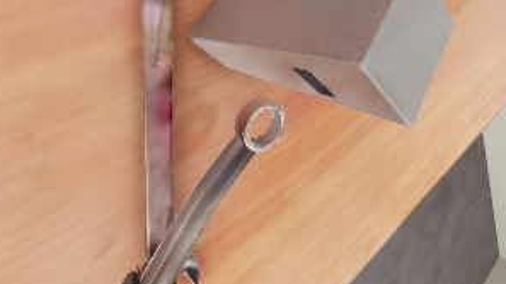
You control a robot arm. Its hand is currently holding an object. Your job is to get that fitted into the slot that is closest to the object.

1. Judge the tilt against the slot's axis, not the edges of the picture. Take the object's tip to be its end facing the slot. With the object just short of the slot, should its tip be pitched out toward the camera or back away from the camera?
Back away from the camera
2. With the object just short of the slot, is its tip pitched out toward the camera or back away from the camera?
Out toward the camera
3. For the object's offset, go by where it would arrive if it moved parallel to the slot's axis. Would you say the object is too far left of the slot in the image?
Yes
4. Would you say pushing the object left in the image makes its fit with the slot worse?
Yes
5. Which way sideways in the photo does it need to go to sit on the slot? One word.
right
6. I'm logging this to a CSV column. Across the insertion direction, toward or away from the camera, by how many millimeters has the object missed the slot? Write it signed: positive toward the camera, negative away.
6.9
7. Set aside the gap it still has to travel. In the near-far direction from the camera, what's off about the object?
It's too near the camera.
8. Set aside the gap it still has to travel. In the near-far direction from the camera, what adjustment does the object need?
Move it farther from the camera.
